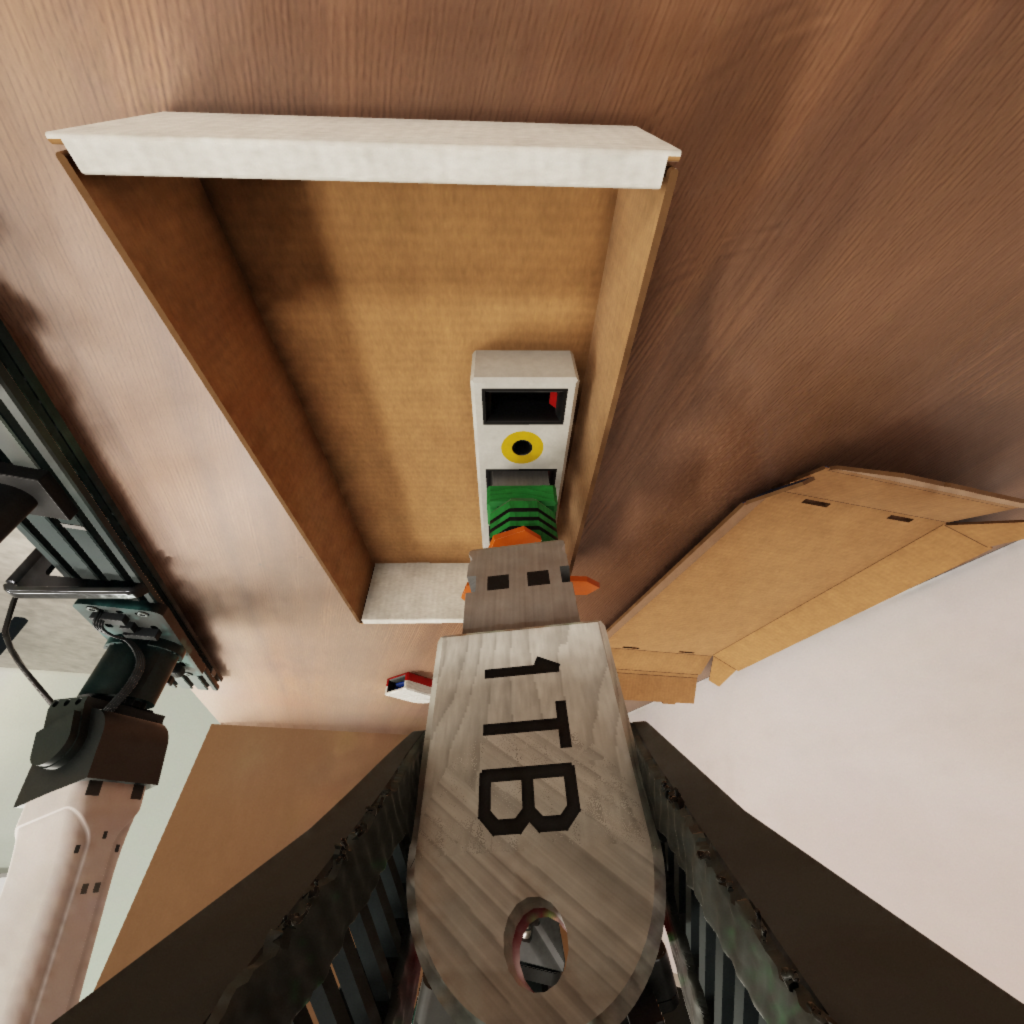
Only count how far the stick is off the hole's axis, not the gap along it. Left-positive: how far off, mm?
6 mm

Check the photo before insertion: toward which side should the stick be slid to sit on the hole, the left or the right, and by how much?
The right, 6 mm

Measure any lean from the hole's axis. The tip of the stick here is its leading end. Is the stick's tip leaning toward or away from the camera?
It's leaning away from the camera.

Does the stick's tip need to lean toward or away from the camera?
It needs to lean toward the camera.

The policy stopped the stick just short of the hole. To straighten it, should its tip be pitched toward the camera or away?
Its tip should be pitched toward the camera.

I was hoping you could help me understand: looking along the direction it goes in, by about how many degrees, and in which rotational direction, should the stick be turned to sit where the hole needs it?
8° clockwise
